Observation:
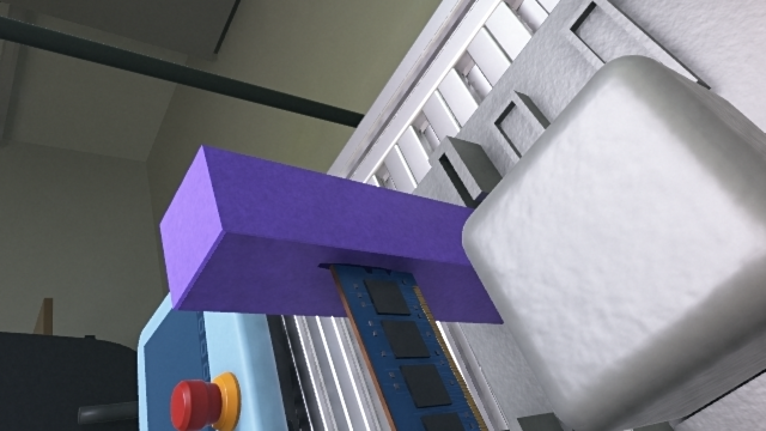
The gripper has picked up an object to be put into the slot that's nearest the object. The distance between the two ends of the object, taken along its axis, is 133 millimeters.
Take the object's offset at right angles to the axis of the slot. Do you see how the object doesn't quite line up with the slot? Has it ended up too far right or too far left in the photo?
It's ended up too far right.
